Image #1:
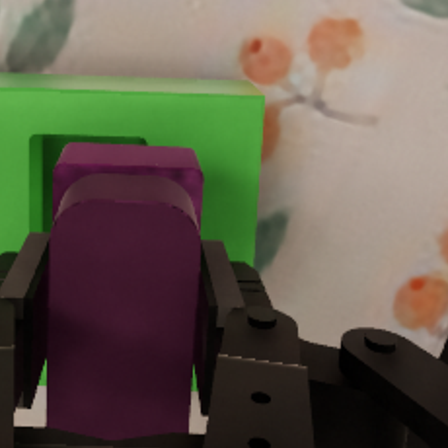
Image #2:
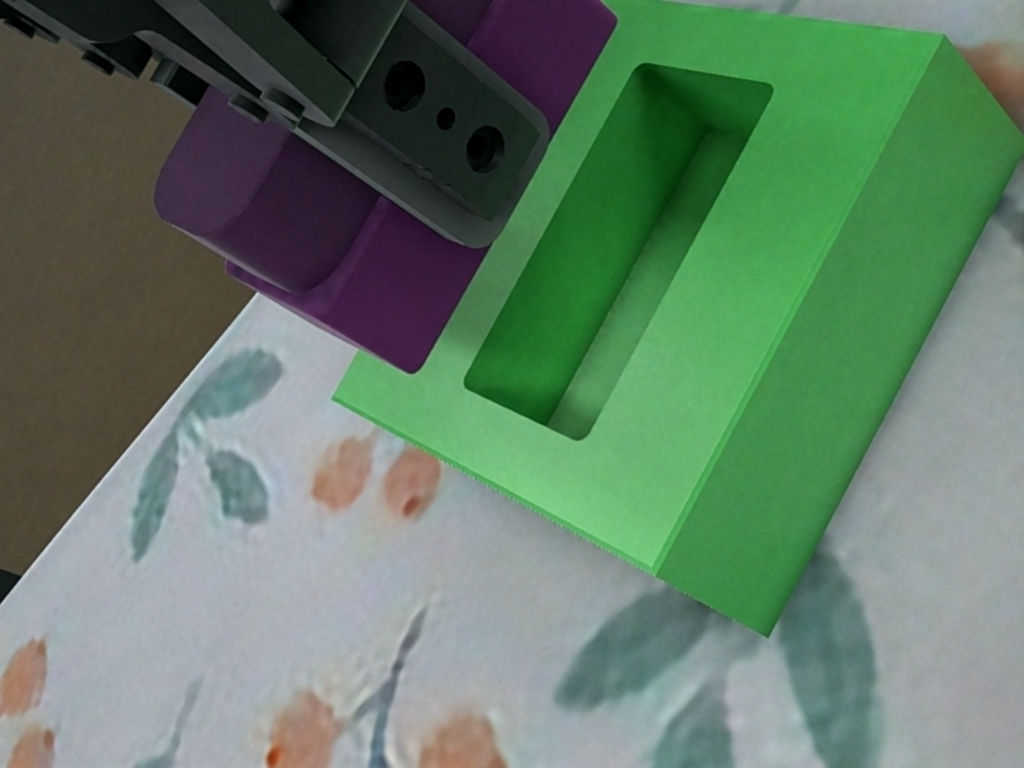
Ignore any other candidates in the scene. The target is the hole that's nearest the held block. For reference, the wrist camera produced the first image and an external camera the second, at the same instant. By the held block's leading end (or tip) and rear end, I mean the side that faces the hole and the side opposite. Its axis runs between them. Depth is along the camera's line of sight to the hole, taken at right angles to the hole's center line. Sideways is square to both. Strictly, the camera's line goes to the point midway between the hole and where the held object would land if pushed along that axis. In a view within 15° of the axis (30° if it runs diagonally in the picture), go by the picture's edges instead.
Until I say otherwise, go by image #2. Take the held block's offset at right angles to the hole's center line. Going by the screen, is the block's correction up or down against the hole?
The correction is up on the screen.
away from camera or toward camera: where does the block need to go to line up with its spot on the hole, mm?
toward camera, 10.4 mm
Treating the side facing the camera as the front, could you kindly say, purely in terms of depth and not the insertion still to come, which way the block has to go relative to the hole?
Toward the front
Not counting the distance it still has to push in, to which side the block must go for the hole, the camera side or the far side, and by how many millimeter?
To the camera side, 10.4 mm.
